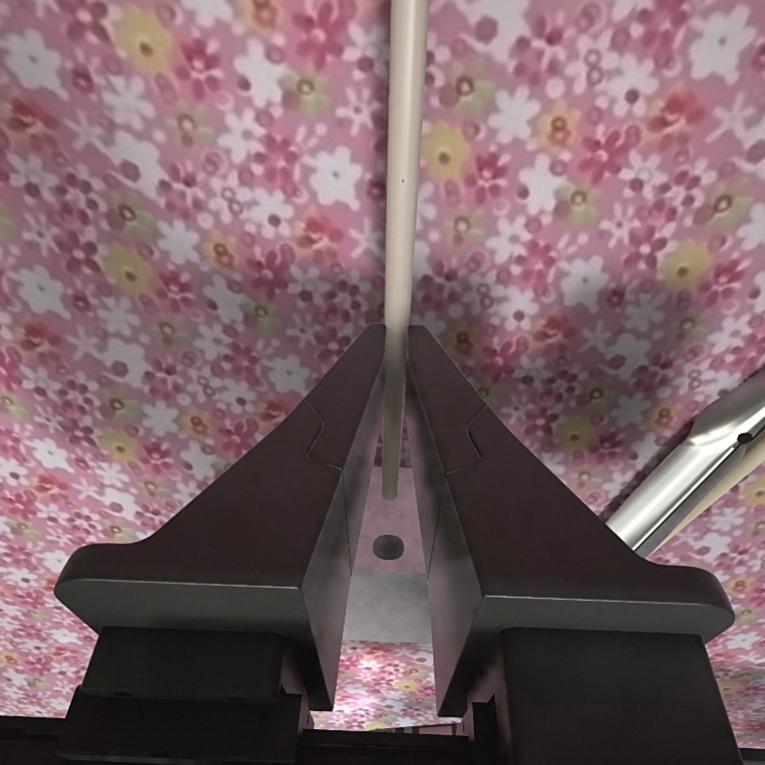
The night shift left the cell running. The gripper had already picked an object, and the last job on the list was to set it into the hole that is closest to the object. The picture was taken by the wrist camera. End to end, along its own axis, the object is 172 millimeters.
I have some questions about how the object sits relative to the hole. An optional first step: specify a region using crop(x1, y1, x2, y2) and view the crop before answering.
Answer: crop(250, 380, 470, 600)
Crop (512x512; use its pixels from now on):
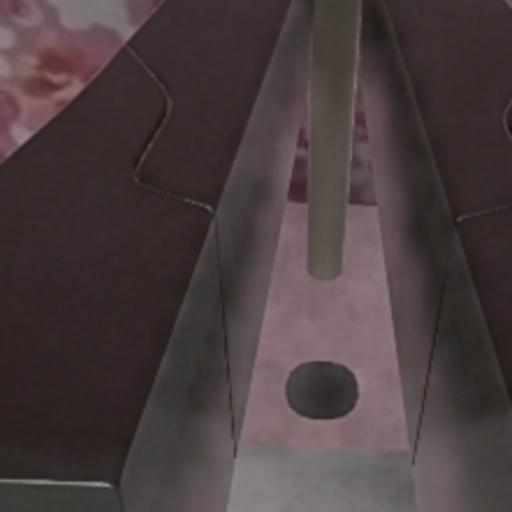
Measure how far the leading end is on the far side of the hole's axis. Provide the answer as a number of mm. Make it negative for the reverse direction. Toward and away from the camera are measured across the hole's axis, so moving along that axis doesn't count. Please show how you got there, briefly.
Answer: Leading end at [324, 269], hole at [321, 389]
Gap along the axis ≈ 19.0 mm
Pushed straight in, it lands at [320, 375]
Its miss has a component of 14.0 px away from the camera
Scale that way ≈ 6.37 px/mm
Offset = 14.0 / 6.37 = 2.2 mm
Answer: 2.2
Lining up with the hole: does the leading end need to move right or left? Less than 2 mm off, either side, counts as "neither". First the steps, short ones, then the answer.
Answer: Leading end at [324, 269], hole at [321, 389]
Gap along the axis ≈ 19.0 mm
Pushed straight in, it lands at [320, 375]
Its miss has a component of 1.9 px left
Scale that way ≈ 7.93 px/mm
Offset = 1.9 / 7.93 = 0.2 mm
Answer: neither
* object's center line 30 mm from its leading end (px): [333, 68]
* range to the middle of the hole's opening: 17.0 cm
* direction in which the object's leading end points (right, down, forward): [-0.02, 0.82, 0.57]
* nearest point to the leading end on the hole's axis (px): [326, 283]
